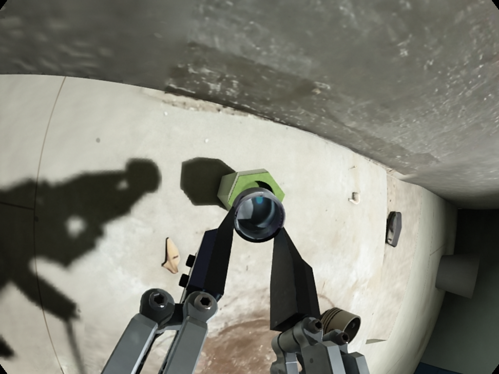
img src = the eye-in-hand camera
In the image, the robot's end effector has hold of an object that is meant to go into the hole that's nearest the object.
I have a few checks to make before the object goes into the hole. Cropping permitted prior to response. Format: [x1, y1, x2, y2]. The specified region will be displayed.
[200, 120, 320, 240]
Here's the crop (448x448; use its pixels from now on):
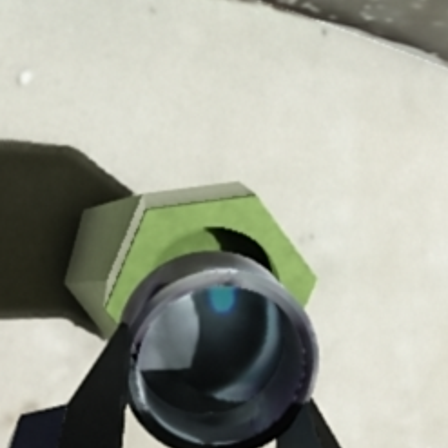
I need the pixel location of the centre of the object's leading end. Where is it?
[206, 337]
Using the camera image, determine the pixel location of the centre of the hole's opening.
[212, 295]
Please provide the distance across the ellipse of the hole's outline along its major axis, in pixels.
139 px
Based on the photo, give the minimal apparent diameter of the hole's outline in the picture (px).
132 px
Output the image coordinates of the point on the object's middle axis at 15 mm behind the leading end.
[219, 367]
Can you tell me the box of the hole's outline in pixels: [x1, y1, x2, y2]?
[143, 226, 280, 360]
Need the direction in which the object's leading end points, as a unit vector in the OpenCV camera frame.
[-0.10, -0.18, 0.98]
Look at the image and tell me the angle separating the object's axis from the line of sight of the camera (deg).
18 degrees
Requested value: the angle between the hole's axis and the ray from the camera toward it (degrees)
15 degrees
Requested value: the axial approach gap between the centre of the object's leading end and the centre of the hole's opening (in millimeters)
43.6 mm
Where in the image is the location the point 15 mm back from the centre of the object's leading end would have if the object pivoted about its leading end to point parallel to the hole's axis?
[216, 367]
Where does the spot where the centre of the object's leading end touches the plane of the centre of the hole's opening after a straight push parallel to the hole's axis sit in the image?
[188, 278]
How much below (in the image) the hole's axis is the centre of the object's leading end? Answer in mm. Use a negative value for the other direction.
-3.8
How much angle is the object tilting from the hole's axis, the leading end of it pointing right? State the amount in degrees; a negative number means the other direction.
-2
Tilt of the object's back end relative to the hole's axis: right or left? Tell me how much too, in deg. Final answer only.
Right, 2 degrees
